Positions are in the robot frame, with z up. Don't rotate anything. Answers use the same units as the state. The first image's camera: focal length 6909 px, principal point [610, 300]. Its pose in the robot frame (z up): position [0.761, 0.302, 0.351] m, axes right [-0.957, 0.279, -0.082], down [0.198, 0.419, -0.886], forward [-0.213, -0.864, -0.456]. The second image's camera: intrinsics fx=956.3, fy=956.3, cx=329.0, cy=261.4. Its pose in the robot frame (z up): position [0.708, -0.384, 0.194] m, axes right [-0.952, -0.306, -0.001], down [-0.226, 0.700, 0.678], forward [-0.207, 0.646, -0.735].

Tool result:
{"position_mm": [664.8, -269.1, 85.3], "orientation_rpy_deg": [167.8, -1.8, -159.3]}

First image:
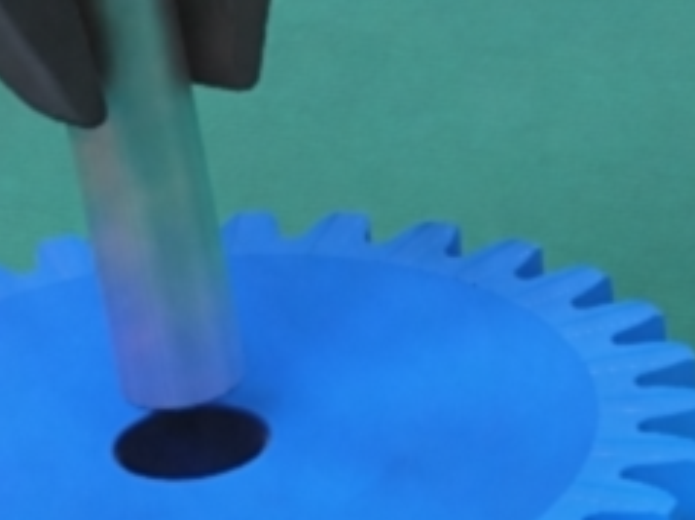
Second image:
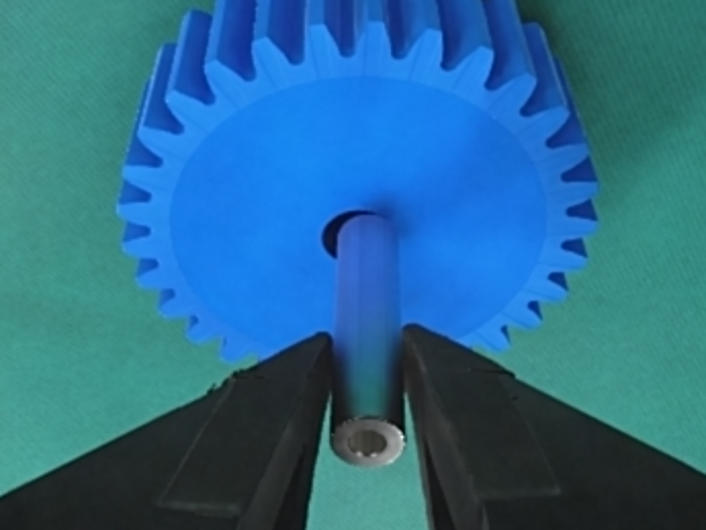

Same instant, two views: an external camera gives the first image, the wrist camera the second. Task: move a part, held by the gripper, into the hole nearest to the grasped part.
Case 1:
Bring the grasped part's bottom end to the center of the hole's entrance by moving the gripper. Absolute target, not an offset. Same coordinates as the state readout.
[665.5, -265.1, 81.3]

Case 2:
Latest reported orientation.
[167.8, -1.8, -159.3]
